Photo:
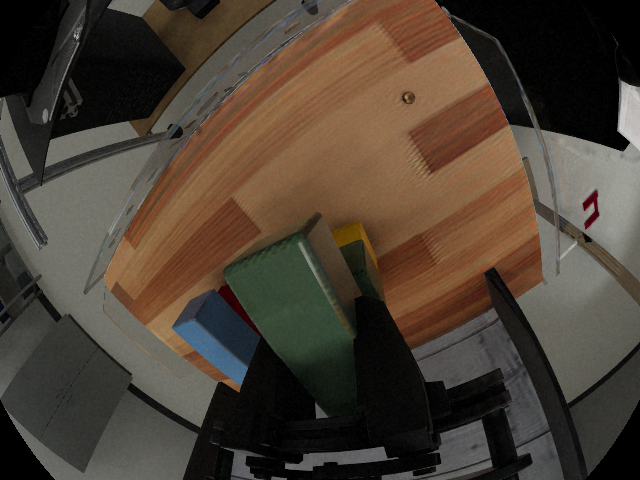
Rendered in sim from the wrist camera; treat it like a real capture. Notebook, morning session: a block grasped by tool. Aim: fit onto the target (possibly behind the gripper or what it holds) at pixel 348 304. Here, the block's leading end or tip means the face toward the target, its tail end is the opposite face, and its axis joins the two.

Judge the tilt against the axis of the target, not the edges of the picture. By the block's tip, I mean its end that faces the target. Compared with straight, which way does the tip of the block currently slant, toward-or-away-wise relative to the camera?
Away from the camera
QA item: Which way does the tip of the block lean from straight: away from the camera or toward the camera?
The tip leans 11° away from the camera.
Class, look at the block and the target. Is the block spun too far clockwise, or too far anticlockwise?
clockwise
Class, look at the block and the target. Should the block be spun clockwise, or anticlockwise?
anticlockwise
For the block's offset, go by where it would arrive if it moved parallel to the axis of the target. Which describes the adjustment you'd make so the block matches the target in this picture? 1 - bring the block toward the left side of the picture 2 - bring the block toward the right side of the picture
2
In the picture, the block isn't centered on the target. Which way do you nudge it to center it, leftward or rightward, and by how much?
Rightward, 5.5 mm
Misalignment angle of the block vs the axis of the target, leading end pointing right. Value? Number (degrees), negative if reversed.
5
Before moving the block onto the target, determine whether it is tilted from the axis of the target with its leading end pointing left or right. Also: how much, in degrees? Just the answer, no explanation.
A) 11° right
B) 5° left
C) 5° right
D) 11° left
C
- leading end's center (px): (336, 316)
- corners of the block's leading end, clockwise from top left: (255, 241), (320, 209), (400, 370), (345, 384)
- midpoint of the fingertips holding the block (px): (330, 327)
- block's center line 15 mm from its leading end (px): (331, 339)
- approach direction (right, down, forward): [0.09, -0.47, 0.88]
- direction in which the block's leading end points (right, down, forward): [0.17, -0.30, 0.94]
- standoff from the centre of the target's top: 8.6 mm
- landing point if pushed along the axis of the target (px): (336, 303)
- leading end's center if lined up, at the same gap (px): (349, 317)
